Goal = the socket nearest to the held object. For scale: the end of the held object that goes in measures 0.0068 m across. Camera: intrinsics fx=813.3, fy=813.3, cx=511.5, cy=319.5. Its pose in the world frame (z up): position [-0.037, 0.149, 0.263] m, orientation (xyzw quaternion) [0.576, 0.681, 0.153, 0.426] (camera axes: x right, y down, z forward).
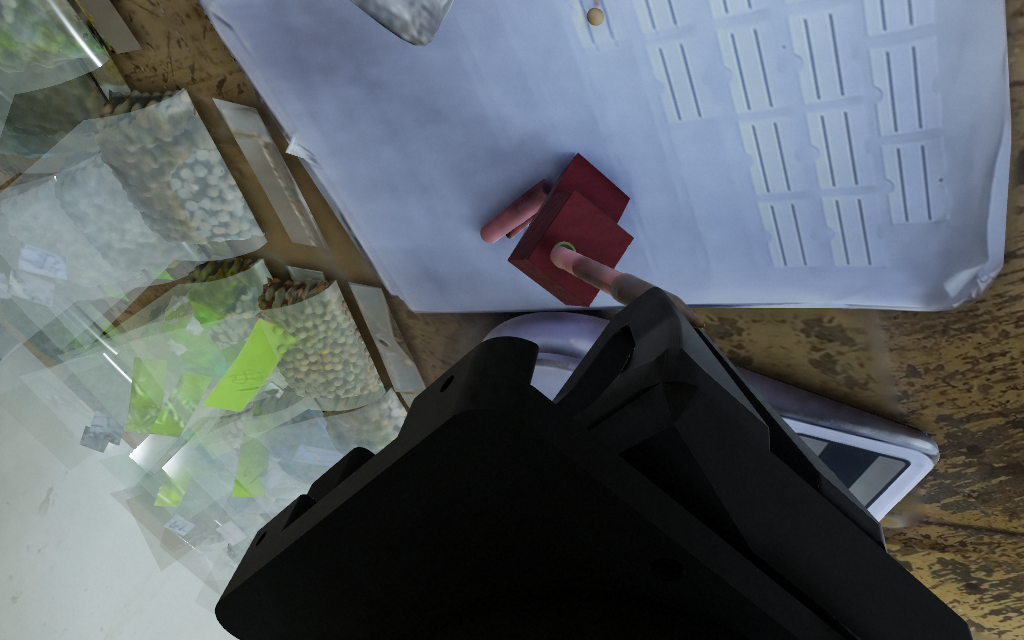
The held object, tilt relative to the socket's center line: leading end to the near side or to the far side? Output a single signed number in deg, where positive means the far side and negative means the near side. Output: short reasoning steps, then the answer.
Leading end at [558, 255]
50 mm back along its center line: [600, 275]
If it were straight, that would be at [621, 251]
The difference has a component of 21.0 px to the near side
At about 3.09 px/mm, that's 21.0 / 3.09 = 6.8 mm
Its tail end leans asin(6.8 / 50) = 8° that way, so its leading end points to the far side
Answer: 8
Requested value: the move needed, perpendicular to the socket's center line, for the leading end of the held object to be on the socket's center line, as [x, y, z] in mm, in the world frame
[0.7, 2.4, -1.9]
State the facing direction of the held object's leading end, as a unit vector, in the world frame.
[0.59, -0.50, -0.63]
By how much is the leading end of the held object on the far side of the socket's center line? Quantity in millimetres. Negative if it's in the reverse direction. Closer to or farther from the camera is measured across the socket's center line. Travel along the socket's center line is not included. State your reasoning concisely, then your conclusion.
Leading end at [558, 255], socket at [563, 255]
Gap along the axis ≈ 3.0 mm
Pushed straight in, it lands at [555, 255]
Its miss has a component of 8.3 px to the near side
Scale that way ≈ 2.6 px/mm
Offset = 8.3 / 2.6 = 3.2 mm
Answer: -3.2
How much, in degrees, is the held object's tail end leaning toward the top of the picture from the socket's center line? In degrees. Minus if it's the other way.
-8
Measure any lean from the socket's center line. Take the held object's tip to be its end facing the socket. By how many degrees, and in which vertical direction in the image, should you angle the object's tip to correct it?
8° down
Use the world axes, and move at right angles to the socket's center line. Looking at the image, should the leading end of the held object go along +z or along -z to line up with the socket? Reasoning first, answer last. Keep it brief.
Move toward the bottom of the picture ≈ 0.1 mm, along [0.71, 0.33, 0.62]
Move to the far side ≈ 3.2 mm, along [0.20, 0.75, -0.63]
z: 0.1 × 0.62 + 3.2 × -0.63 = -2.0 mm
Answer: -z
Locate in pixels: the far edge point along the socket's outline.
[574, 254]
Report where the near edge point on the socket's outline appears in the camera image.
[553, 255]
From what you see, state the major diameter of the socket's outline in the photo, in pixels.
23
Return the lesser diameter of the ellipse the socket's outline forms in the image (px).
21
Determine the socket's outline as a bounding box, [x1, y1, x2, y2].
[553, 243, 574, 266]
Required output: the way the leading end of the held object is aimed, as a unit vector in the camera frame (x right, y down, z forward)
[-0.19, -0.20, 0.96]
